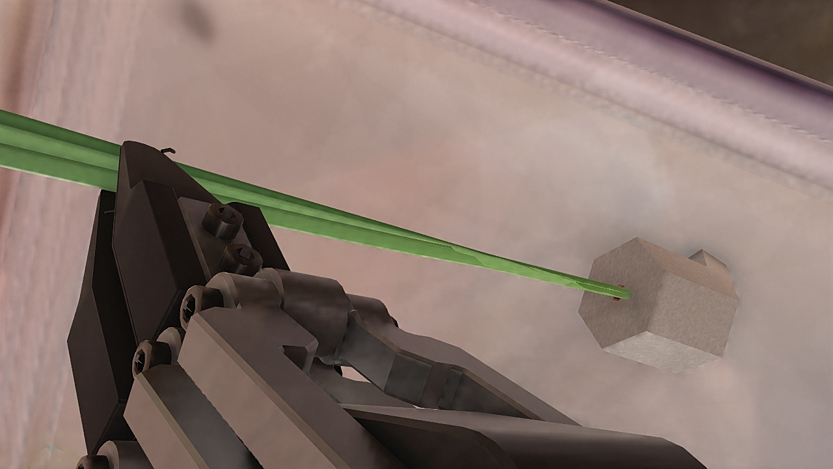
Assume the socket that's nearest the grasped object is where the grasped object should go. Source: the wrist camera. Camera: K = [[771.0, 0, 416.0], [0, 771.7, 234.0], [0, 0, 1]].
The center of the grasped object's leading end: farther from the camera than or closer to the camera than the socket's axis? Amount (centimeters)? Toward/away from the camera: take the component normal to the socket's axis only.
0.66 cm closer
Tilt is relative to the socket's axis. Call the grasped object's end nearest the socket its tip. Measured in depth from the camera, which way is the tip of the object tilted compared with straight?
Away from the camera
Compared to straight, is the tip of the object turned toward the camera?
No
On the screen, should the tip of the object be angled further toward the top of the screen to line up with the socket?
No
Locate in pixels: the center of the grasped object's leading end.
(628, 294)
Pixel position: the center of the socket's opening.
(618, 292)
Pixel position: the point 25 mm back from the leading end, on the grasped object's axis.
(579, 282)
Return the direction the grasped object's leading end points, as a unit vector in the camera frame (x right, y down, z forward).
[0.77, 0.20, 0.61]
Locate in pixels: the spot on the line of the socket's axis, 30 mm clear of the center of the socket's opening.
(549, 267)
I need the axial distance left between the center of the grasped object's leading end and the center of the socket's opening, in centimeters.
0.18
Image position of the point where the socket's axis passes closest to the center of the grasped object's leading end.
(614, 291)
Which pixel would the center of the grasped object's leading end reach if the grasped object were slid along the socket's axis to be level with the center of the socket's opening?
(632, 296)
